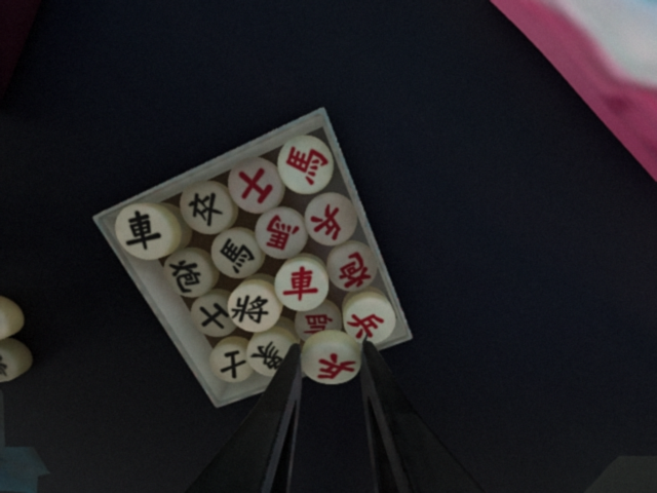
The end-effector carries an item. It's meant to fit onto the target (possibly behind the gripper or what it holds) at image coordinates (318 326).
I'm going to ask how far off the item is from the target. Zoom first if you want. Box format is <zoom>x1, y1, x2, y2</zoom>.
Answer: <zoom>290, 270, 410, 390</zoom>
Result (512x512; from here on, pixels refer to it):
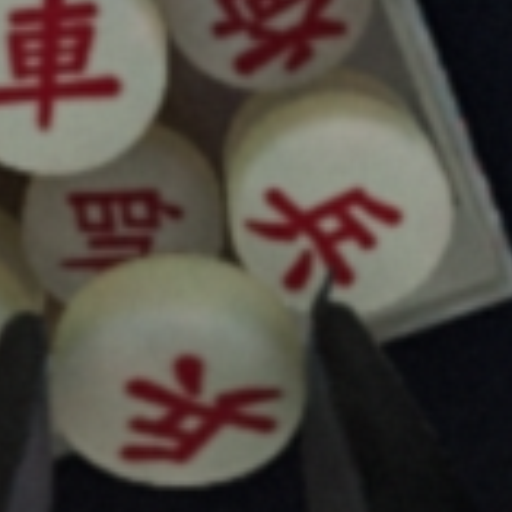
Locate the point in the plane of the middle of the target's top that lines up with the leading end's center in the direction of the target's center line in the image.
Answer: [177, 241]
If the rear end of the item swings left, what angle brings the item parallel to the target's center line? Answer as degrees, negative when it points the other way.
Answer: 0
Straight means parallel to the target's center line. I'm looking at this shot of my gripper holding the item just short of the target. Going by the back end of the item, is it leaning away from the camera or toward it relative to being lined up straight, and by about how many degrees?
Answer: Away from the camera, 12°
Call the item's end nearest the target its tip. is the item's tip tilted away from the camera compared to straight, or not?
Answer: no
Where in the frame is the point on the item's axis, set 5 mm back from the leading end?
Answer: [177, 375]
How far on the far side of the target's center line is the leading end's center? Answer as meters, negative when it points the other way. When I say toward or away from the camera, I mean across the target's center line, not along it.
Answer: 0.0000
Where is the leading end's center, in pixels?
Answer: [177, 336]
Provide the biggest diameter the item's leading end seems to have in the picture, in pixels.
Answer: 238 px
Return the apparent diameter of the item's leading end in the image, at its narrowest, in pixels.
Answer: 170 px
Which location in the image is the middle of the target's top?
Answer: [121, 238]
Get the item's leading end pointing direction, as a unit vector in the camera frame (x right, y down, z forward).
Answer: [0.02, -0.42, 0.91]
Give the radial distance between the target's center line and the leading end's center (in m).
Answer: 0.0071 m
